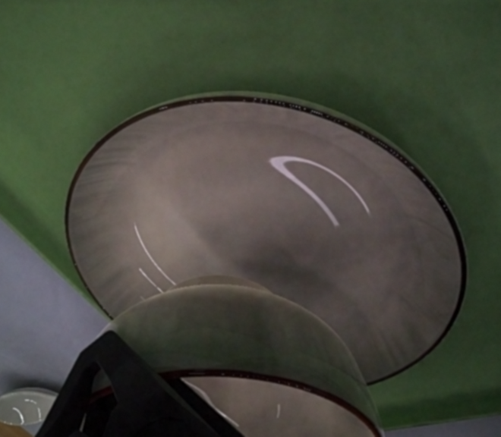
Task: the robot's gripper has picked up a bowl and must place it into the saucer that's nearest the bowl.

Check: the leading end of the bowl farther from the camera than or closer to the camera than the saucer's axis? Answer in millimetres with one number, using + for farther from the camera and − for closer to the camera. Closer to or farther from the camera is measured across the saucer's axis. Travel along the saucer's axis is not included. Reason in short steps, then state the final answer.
Leading end at (220, 317), saucer at (249, 278)
Gap along the axis ≈ 16.0 mm
Pushed straight in, it lands at (228, 291)
Its miss has a component of 18.7 px farther from the camera
Scale that way ≈ 1.45 px/mm
Offset = 18.7 / 1.45 = 12.9 mm
So: 12.9

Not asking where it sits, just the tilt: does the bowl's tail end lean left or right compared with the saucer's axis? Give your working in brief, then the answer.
Leading end at (220, 317)
30 mm back along its center line: (217, 376)
If it were straight, that would be at (203, 374)
The difference has a component of 13.5 px right
At about 2.47 px/mm, that's 13.5 / 2.47 = 5.5 mm
Its tail end leans asin(5.5 / 30) = 11° that way, so its leading end points left
So: Right

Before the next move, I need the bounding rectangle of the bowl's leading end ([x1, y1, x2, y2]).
[155, 272, 286, 356]

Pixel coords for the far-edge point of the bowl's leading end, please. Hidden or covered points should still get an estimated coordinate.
(210, 355)

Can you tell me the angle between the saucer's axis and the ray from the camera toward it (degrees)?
47
